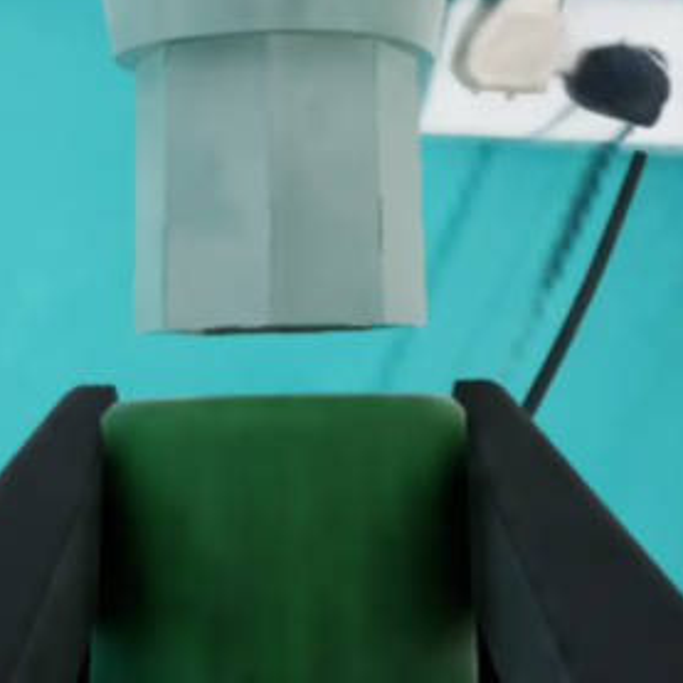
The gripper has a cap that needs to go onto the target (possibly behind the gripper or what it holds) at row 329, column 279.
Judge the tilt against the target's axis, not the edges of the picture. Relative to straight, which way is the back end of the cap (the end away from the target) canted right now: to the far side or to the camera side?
Camera side
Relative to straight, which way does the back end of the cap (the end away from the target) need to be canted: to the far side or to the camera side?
Far side
